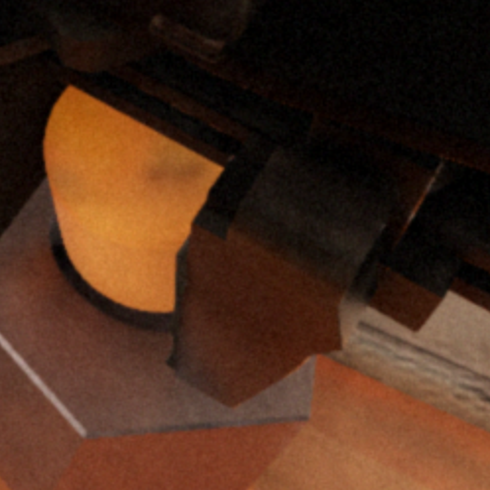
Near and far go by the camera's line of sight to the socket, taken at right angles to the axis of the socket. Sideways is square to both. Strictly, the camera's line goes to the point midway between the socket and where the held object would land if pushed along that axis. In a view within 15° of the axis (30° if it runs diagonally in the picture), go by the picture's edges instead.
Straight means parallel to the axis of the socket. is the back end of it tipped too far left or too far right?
left
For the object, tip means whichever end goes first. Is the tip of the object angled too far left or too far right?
Too far right
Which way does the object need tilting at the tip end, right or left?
Left
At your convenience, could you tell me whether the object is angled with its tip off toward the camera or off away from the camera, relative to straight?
Away
